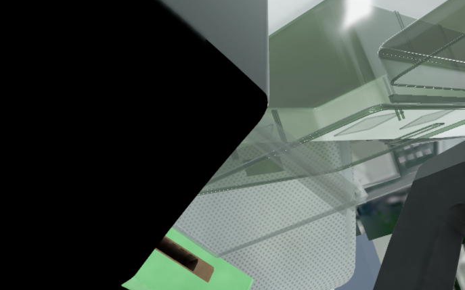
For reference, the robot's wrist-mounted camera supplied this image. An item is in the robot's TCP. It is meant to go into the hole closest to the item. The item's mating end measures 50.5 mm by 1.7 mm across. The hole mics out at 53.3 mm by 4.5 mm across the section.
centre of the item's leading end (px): (148, 208)
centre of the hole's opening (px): (126, 221)
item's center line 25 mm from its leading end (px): (193, 180)
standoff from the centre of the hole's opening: 19 mm
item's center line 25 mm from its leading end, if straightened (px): (183, 186)
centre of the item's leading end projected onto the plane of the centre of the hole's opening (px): (126, 222)
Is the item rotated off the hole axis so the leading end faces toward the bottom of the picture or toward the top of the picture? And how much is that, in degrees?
down, 4°
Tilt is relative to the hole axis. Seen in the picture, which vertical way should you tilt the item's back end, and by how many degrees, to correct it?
Down, 4°
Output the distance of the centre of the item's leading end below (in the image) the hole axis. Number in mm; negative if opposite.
0
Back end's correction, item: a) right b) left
b
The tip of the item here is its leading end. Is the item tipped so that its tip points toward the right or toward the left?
Its tip points toward the left.
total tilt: 7°
